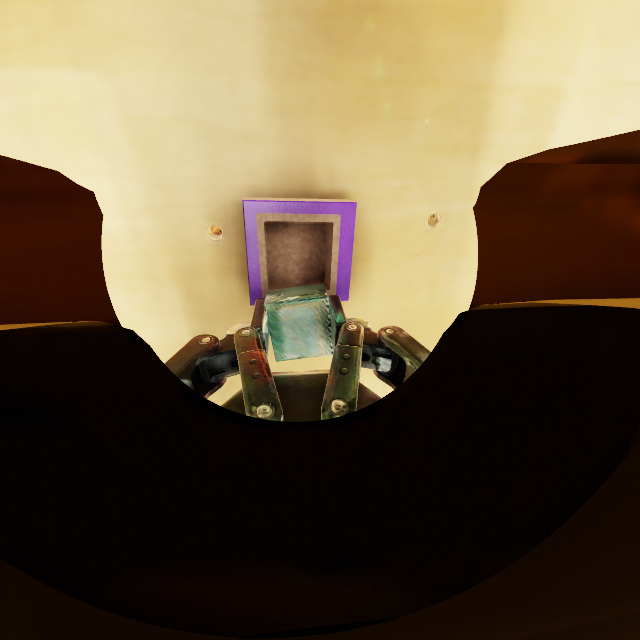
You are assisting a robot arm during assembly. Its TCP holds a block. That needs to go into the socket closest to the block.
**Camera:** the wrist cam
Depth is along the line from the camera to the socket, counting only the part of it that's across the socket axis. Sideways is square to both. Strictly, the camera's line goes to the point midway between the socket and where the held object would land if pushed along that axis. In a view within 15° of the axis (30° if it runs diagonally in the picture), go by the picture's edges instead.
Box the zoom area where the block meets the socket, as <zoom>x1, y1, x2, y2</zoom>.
<zoom>160, 140, 450, 430</zoom>
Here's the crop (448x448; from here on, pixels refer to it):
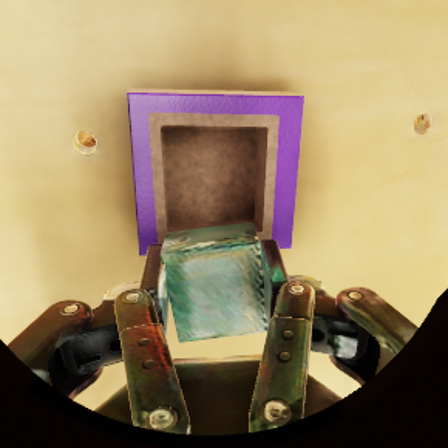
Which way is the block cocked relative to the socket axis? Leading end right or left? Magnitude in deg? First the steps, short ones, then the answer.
Leading end at (215, 268)
20 mm back along its center line: (216, 287)
If it were straight, that would be at (222, 288)
The difference has a component of 5.5 px left
At about 2.45 px/mm, that's 5.5 / 2.45 = 2.2 mm
Its rear end leans asin(2.2 / 20) = 6° that way, so its leading end points right
Answer: right, 6 degrees
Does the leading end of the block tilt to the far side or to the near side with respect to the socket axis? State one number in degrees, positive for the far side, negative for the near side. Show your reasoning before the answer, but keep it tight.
Leading end at (215, 268)
20 mm back along its center line: (216, 287)
If it were straight, that would be at (222, 288)
The difference has a component of 3.3 px to the near side
At about 2.14 px/mm, that's 3.3 / 2.14 = 1.5 mm
Its rear end leans asin(1.5 / 20) = 4° that way, so its leading end points to the far side
Answer: +4
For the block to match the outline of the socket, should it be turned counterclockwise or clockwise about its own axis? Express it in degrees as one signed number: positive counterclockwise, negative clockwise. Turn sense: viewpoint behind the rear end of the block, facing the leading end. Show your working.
Across its leading end, its midline runs from (173, 273) to (257, 263)
Matched to the socket, that would run from (173, 268) to (257, 268)
So it's rolled about 8° counterclockwise
Answer: -8
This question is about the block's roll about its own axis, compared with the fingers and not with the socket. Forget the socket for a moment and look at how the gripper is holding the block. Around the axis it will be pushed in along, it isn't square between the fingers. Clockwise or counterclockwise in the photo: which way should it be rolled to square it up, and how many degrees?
clockwise, 6 degrees
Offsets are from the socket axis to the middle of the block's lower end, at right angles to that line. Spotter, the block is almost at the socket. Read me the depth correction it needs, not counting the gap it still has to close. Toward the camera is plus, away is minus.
+34.0 mm
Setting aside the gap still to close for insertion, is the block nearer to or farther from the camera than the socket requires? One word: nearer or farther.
farther
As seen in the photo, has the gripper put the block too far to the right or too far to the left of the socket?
It has put it too far to the left.
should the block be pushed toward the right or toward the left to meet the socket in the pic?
toward the right
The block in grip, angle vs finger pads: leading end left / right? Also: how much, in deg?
0 degrees
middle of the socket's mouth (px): (215, 182)
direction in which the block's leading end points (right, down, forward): [-0.08, -0.42, 0.90]
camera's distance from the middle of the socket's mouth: 19.8 cm
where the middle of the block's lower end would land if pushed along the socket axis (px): (213, 262)
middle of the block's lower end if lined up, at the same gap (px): (217, 186)
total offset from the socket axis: 37.0 mm
